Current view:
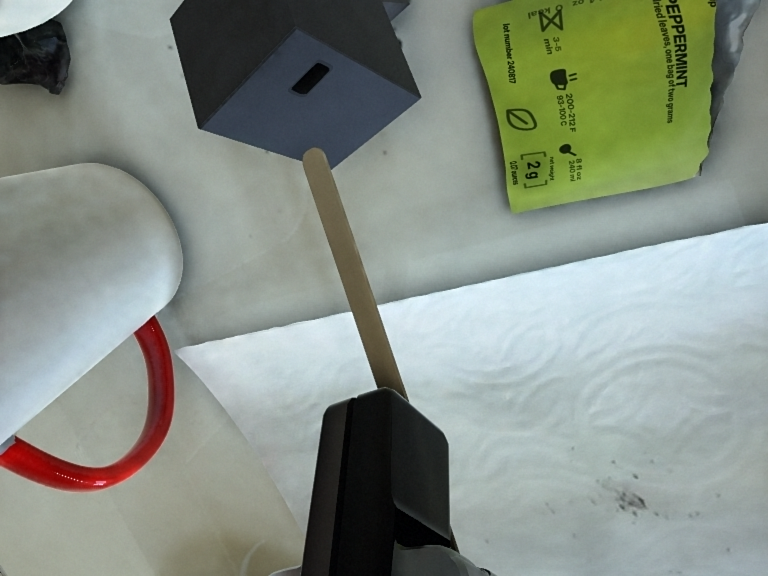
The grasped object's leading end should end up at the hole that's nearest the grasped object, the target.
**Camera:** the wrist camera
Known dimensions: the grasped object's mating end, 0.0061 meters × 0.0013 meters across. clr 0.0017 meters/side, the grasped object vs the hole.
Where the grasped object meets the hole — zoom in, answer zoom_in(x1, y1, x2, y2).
zoom_in(140, 0, 480, 340)
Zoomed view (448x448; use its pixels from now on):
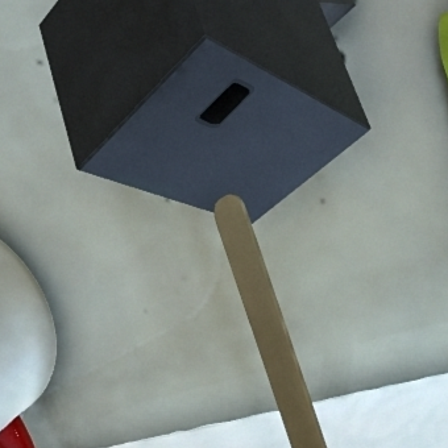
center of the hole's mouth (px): (225, 104)
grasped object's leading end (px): (224, 197)
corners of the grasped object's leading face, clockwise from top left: (210, 205), (234, 189), (239, 190), (215, 206)
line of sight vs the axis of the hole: 51.2 deg
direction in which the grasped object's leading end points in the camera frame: [-0.32, -0.94, 0.12]
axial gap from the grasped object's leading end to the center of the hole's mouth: 18 mm
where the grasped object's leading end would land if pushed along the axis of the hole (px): (194, 106)
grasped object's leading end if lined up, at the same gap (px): (256, 194)
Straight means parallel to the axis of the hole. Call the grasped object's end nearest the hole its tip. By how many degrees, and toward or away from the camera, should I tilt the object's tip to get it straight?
10.5 degrees, away from the camera.
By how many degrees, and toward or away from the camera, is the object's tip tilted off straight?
10.5 degrees, toward the camera.
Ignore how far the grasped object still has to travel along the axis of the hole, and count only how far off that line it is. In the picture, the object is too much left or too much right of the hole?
Too much left
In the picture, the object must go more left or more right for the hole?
More right
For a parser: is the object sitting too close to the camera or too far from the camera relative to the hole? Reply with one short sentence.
It is too close to the camera.
